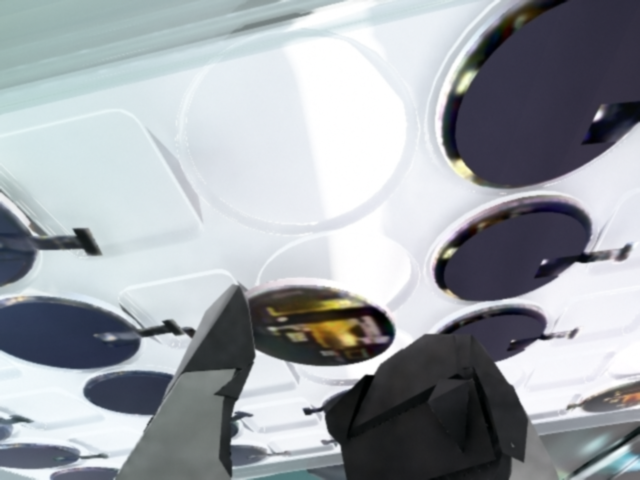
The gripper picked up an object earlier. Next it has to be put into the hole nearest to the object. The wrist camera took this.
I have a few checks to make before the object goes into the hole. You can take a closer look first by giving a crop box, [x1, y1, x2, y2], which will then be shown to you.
[140, 70, 480, 410]
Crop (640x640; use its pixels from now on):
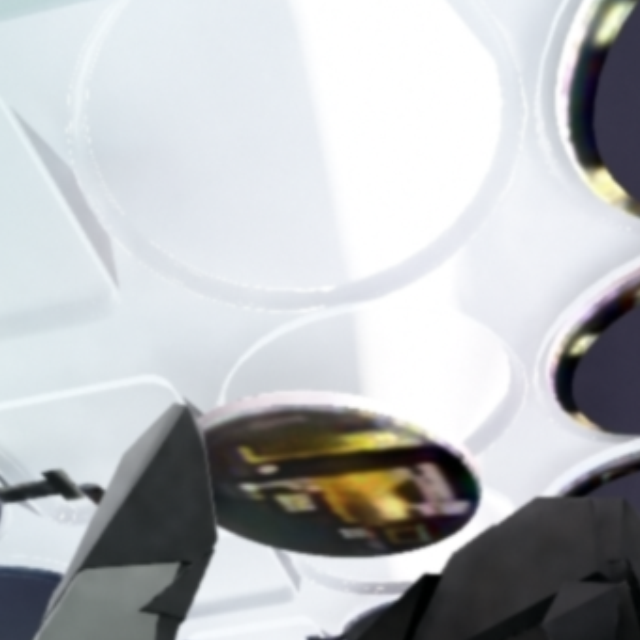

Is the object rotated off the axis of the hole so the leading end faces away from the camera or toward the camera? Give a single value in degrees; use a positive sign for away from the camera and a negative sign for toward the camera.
-1

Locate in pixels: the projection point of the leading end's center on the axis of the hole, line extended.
(380, 474)

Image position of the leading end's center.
(327, 476)

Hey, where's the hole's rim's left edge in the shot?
(220, 431)

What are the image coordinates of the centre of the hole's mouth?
(371, 413)

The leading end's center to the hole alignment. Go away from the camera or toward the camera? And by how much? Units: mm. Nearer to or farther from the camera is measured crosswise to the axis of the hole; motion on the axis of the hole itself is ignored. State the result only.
1.3 mm away

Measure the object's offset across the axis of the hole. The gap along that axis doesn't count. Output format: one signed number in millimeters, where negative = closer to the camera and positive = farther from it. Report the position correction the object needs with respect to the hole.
1.3

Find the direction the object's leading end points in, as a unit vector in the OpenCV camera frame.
[0.08, -0.76, 0.65]

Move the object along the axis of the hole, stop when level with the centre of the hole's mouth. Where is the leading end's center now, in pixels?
(321, 414)

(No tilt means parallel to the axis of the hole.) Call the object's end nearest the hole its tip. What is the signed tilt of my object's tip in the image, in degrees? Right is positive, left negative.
10°

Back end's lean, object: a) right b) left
b

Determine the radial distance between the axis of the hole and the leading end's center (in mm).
8.1
